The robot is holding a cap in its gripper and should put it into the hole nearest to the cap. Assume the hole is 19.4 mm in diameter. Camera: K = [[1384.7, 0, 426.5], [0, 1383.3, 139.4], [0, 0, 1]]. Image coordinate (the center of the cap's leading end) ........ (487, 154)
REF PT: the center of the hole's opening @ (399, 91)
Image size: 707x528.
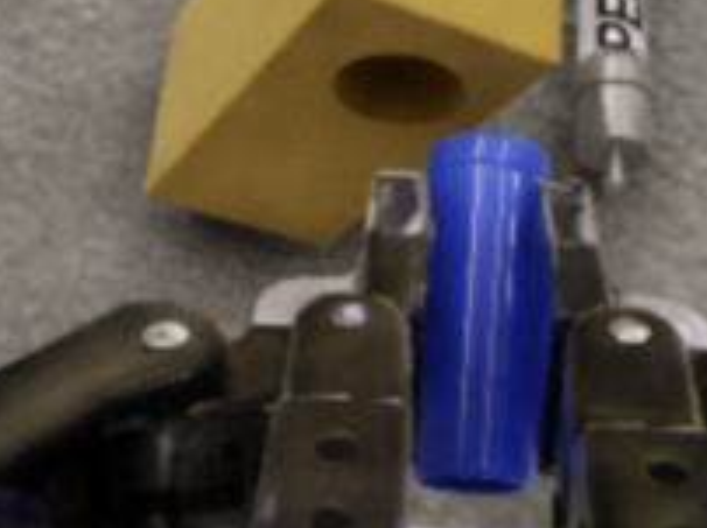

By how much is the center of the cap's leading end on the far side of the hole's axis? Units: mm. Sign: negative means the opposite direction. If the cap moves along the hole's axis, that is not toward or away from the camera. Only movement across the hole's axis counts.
-0.3
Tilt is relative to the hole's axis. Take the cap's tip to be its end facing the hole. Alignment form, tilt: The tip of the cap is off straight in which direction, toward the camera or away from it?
The tip is off straight by 7° toward the camera.
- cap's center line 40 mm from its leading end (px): (473, 443)
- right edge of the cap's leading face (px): (549, 158)
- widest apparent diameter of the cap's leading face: 124 px
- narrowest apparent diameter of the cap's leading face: 47 px
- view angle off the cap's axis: 68 degrees
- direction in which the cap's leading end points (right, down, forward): [0.06, -0.92, 0.38]
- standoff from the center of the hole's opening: 9.6 mm
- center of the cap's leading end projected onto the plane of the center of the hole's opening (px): (490, 95)
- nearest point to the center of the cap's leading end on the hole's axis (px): (394, 149)
